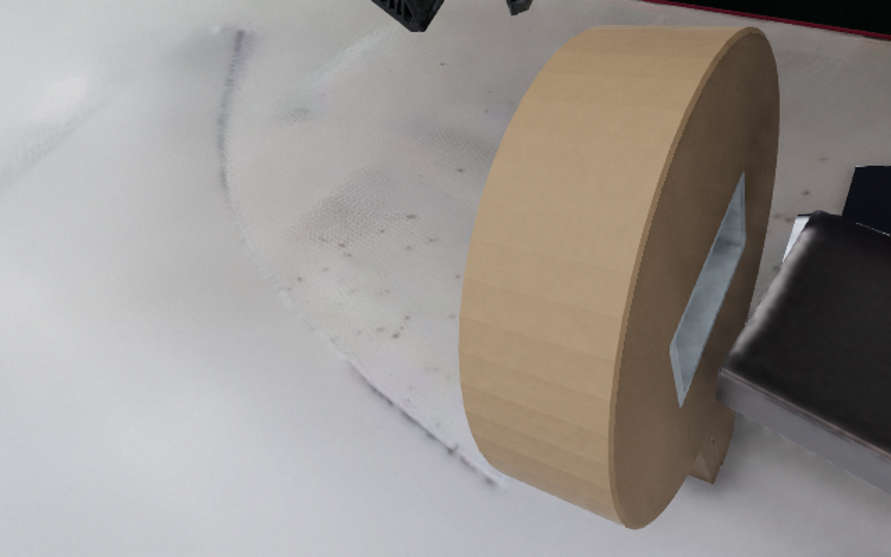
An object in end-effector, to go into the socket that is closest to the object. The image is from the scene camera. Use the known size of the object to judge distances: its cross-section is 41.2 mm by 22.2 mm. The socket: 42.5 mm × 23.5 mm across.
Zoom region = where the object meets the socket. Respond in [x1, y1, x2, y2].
[541, 90, 891, 440]
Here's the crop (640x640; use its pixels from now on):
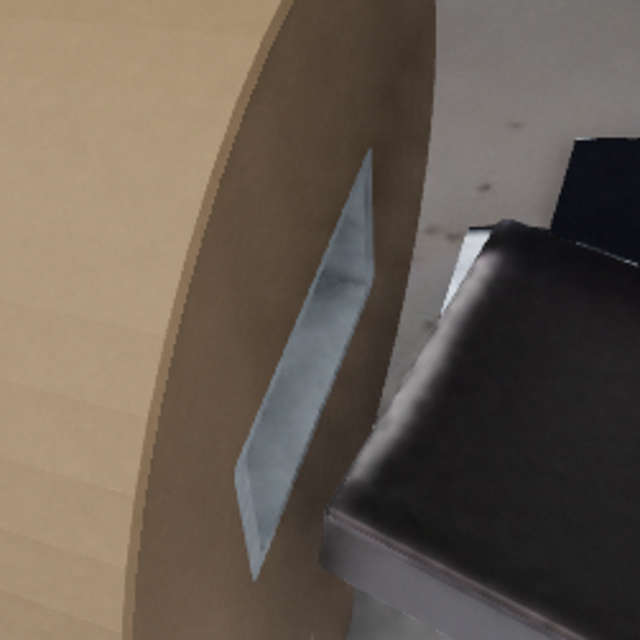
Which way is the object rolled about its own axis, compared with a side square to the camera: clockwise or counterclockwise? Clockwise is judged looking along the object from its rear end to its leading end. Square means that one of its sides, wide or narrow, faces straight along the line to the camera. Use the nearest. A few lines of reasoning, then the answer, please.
Across its leading end, its midline runs from (317, 542) to (487, 256)
Square to the camera, that would run from (321, 549) to (491, 235)
So it's rolled about 22° clockwise
So: clockwise
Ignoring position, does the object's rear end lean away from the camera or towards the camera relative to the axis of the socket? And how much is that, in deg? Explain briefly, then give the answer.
If it were straight, the object would be seen about 82° from end-on
It's seen about 85° from end-on
Its rear end leans 85 - 82 = 3° away from the camera, so its leading end points towards the camera
So: 3° away
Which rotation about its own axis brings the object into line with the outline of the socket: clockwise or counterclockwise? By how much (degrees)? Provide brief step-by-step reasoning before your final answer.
Across its leading end, its midline runs from (317, 542) to (487, 256)
Matched to the socket, that would run from (319, 532) to (482, 271)
So it's rolled about 10° counterclockwise
So: 10° clockwise
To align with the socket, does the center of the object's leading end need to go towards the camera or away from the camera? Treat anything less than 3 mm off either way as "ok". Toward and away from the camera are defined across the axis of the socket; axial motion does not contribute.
ok
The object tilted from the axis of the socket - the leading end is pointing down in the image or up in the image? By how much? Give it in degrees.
13° up
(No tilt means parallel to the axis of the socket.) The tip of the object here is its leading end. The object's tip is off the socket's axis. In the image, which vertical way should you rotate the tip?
Down
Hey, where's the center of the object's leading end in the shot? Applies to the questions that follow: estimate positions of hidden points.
(404, 396)
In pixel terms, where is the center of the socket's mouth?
(312, 364)
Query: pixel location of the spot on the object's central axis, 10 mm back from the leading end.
(491, 436)
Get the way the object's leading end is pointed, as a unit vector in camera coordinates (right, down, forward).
[-0.76, -0.43, 0.48]
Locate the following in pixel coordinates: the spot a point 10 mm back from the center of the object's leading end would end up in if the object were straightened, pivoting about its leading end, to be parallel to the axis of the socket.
(498, 417)
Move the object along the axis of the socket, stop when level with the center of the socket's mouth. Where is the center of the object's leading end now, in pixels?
(308, 374)
